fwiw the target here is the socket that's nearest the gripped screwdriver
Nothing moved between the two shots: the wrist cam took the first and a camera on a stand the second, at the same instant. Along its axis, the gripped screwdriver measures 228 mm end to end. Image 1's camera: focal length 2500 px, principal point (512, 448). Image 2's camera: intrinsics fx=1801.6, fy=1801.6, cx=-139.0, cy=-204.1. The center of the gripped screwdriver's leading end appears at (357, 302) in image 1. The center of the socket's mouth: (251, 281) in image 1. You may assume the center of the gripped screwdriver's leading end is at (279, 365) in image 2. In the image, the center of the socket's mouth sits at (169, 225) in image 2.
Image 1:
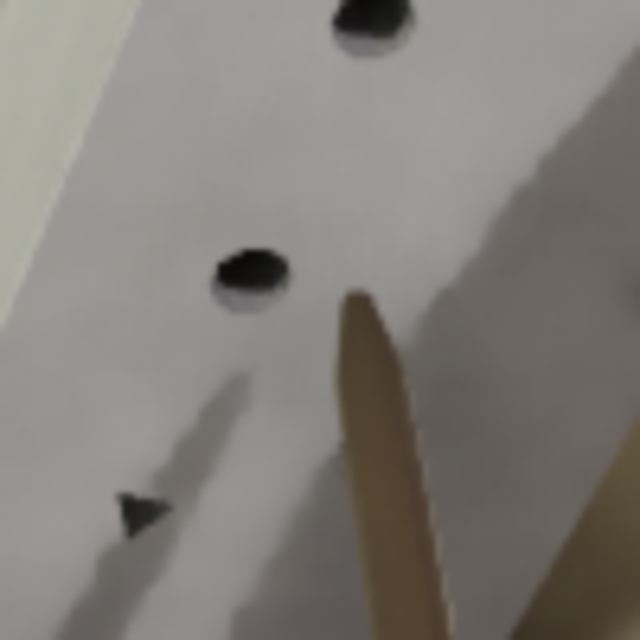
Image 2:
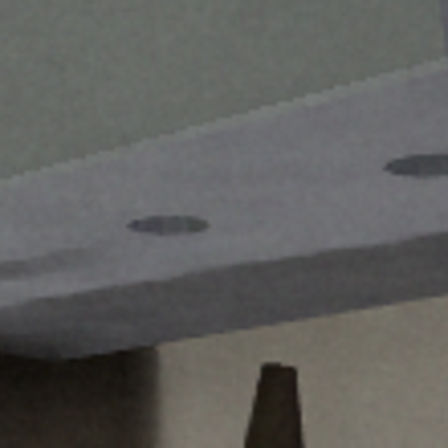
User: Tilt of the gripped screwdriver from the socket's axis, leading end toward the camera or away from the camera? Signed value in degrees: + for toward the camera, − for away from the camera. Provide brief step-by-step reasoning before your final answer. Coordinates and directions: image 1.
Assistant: Leading end at (357, 302)
20 mm back along its center line: (390, 493)
If it were straight, that would be at (424, 465)
The difference has a component of 16.3 px away from the camera
At about 10.89 px/mm, that's 16.3 / 10.89 = 1.5 mm
Its back end leans asin(1.5 / 20) = 4° that way, so its leading end points toward the camera
Answer: 4
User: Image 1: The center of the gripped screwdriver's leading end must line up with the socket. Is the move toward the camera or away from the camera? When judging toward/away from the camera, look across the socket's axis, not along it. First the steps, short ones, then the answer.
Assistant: Image 1: leading end at (357, 302), socket at (251, 281)
Image 2: leading end at (279, 365), socket at (169, 225)
Let g be the gap along the axis, d the offset away from image 1's camera, and s the offset to the right in image 1
s ≈ 7.0 mm
In image 1 it looks 4.0 mm out along the axis: 0.59 g + 0.81 d - 0.02 s = 4.0
In image 2 it looks 10.2 mm out along the axis: 0.97 g + 0.22 d + 0.03 s = 10.2
Solving: g = 10.9 mm, d = -2.9 mm
Answer: away
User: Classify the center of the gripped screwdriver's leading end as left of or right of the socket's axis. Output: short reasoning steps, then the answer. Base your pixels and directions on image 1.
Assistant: Leading end at (357, 302), socket at (251, 281)
Gap along the axis ≈ 10.8 mm
Pushed straight in, it lands at (324, 223)
Its miss has a component of 89.5 px right
Scale that way ≈ 12.83 px/mm
Offset = 89.5 / 12.83 = 7.0 mm
Answer: right
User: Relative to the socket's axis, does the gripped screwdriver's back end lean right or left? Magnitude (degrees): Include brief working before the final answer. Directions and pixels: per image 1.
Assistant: Leading end at (357, 302)
20 mm back along its center line: (390, 493)
If it were straight, that would be at (424, 465)
The difference has a component of 42.3 px left
At about 14.55 px/mm, that's 42.3 / 14.55 = 2.9 mm
Its back end leans asin(2.9 / 20) = 8° that way, so its leading end points right
Answer: left, 8 degrees
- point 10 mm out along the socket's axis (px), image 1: (277, 355)
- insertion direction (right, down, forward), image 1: [-0.28, -0.60, 0.75]
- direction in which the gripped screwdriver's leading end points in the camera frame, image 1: [-0.16, -0.70, 0.69]
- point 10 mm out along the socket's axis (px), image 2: (177, 359)
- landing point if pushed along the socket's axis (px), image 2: (266, 218)
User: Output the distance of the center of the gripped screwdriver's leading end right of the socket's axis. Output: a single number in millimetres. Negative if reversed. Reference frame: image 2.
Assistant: 7.3
